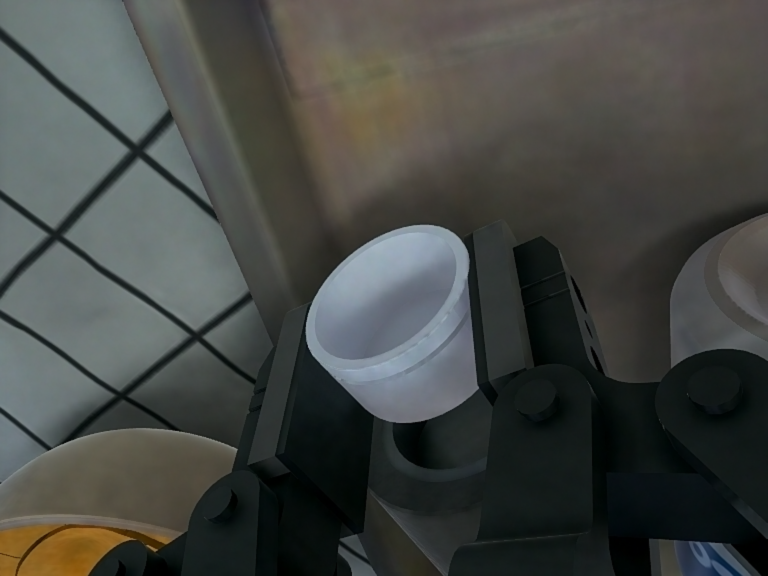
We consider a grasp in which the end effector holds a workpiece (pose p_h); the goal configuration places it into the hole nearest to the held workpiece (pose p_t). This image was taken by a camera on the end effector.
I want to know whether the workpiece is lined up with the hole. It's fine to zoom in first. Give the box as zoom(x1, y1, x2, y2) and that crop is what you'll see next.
zoom(300, 150, 700, 550)
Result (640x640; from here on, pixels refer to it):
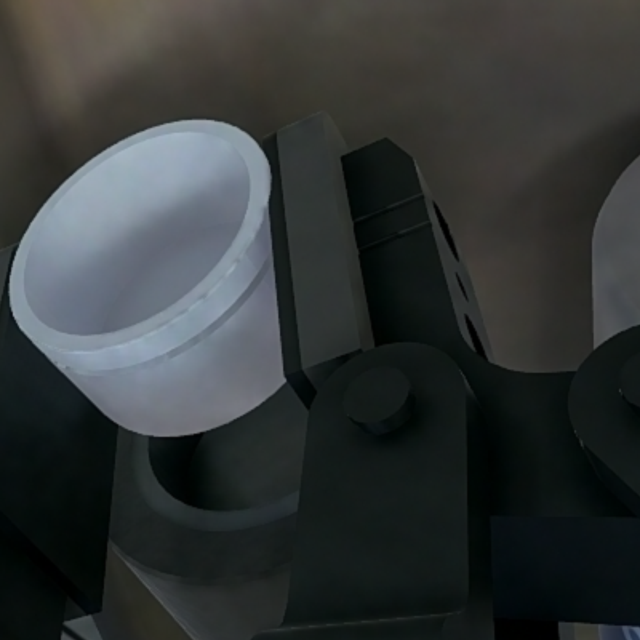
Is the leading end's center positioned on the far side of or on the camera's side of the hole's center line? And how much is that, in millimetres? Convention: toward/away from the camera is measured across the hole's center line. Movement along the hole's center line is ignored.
camera's side, 3.5 mm
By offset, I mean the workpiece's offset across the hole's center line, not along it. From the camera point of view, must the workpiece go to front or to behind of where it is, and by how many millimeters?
To behind, 3.5 mm
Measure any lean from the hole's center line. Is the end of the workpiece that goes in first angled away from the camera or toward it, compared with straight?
away
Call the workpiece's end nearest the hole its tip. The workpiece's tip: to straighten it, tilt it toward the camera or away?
Toward, by 7°.
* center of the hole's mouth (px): (261, 401)
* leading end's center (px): (207, 322)
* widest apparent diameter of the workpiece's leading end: 274 px
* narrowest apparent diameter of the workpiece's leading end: 187 px
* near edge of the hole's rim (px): (316, 479)
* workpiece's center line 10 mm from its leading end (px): (164, 267)
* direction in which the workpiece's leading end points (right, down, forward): [0.50, 0.63, 0.59]
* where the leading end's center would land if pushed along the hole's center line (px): (272, 416)
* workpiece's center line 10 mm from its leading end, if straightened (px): (164, 259)
